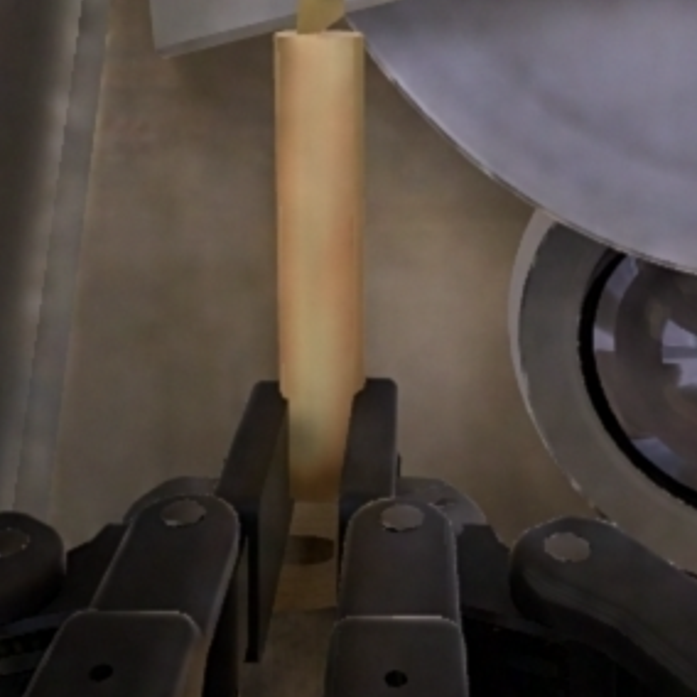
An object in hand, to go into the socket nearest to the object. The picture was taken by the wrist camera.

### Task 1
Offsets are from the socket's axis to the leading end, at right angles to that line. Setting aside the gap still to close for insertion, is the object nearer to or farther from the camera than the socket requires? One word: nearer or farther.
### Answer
nearer

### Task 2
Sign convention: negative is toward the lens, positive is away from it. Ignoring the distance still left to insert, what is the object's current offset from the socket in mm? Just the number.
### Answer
-2.9

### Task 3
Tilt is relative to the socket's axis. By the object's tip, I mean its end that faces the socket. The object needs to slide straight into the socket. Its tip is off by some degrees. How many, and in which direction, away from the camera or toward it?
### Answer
14 degrees, away from the camera.

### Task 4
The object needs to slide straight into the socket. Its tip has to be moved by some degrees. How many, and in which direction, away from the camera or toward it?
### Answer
14 degrees, toward the camera.

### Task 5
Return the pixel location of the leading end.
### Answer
x=323, y=483

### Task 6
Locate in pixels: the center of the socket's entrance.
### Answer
x=289, y=549

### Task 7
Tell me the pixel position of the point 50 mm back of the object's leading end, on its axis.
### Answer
x=328, y=172

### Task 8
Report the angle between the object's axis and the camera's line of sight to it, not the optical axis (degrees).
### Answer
59°

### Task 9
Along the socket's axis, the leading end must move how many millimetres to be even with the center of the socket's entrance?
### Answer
10.8 mm

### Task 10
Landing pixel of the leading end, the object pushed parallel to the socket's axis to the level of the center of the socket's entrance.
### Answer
x=322, y=555

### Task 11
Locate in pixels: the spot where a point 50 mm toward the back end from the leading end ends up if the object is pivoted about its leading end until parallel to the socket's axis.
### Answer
x=326, y=162
